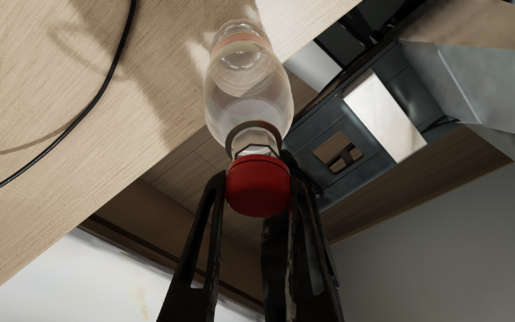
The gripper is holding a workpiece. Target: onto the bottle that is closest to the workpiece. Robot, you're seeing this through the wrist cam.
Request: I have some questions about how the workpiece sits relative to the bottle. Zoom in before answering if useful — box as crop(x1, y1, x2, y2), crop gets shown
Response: crop(220, 110, 340, 230)
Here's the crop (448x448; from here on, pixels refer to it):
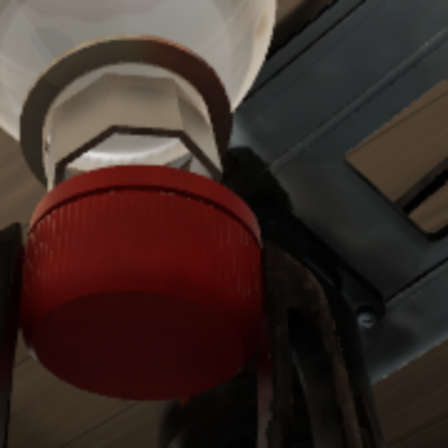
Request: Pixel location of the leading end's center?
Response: (145, 239)
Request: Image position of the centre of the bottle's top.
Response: (135, 195)
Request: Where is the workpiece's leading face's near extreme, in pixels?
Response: (130, 163)
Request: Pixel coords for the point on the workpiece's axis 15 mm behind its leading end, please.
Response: (138, 336)
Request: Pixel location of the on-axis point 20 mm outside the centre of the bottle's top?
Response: (148, 292)
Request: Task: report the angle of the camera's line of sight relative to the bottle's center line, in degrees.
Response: 38.8 degrees
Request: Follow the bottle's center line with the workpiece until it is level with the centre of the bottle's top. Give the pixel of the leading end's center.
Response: (137, 184)
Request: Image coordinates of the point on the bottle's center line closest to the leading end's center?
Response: (142, 250)
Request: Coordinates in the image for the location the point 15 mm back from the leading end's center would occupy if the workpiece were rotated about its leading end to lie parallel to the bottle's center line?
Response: (156, 319)
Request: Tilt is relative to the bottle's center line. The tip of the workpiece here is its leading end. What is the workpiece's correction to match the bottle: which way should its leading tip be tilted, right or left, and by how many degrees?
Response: Left, 9.3 degrees
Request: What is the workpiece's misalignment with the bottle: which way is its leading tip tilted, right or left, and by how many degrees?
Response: Right, 9.3 degrees
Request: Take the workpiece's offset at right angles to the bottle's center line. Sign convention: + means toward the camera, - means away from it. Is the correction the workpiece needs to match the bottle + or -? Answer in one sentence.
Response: The correction is -.
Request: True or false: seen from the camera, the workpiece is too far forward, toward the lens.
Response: True
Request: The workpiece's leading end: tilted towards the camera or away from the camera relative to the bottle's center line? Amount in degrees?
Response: Towards, 11.5 degrees
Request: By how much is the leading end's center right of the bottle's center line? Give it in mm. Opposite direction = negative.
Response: 0.5
